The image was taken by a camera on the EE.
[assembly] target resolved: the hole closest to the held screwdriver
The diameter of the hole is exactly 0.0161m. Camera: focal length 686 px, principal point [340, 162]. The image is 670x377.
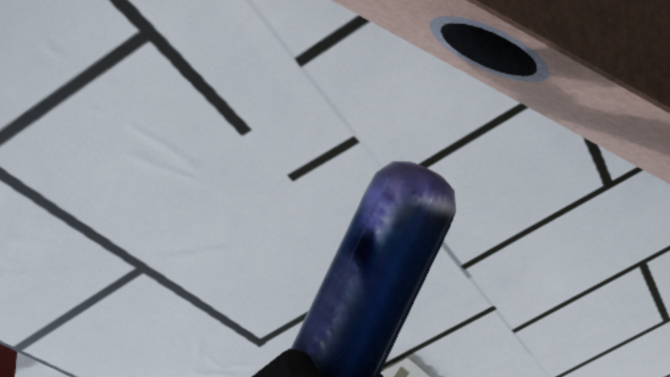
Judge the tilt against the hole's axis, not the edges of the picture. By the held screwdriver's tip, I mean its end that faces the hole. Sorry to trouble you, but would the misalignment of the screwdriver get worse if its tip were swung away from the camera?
No
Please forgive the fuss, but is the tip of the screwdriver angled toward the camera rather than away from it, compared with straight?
Yes
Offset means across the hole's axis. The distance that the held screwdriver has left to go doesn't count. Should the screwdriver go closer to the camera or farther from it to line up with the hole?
Closer
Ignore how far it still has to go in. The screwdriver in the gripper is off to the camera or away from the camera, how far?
Away from the camera, 6 mm.
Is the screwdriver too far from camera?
Yes
